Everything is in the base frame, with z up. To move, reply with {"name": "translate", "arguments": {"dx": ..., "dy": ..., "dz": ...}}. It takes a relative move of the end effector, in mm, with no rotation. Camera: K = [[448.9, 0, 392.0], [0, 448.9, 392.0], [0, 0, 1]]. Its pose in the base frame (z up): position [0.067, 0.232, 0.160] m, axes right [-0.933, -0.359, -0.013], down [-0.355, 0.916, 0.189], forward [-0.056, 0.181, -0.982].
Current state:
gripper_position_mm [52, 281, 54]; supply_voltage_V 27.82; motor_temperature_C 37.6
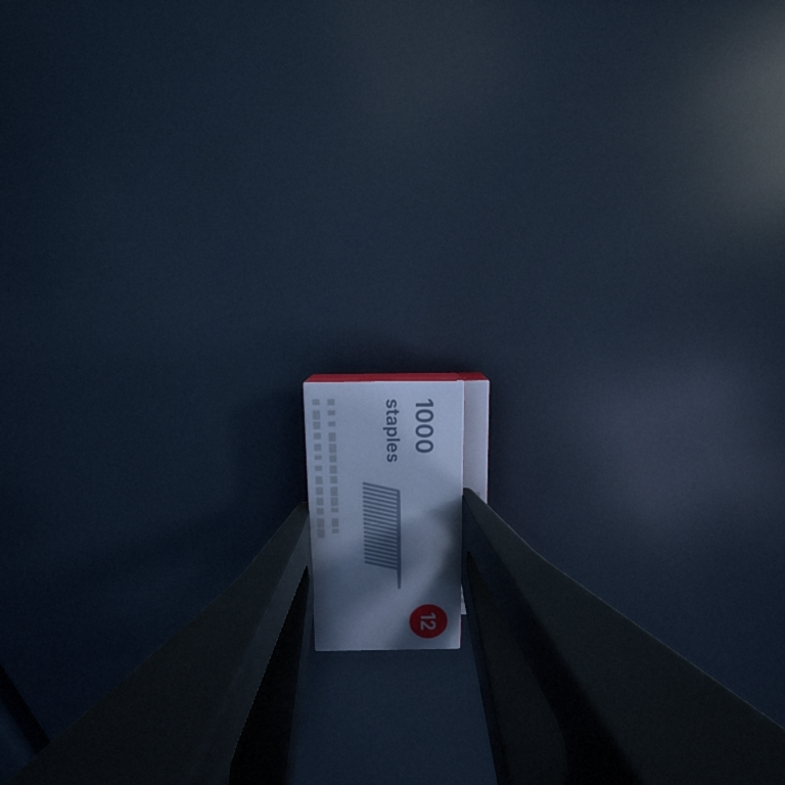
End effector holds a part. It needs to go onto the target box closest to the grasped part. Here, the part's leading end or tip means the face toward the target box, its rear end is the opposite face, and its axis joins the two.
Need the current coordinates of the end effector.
[52, 281, 54]
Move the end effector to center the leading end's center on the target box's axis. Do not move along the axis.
{"name": "translate", "arguments": {"dx": -9, "dy": -1, "dz": 0}}
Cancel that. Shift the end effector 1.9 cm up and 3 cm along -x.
{"name": "translate", "arguments": {"dx": -30, "dy": 0, "dz": 19}}
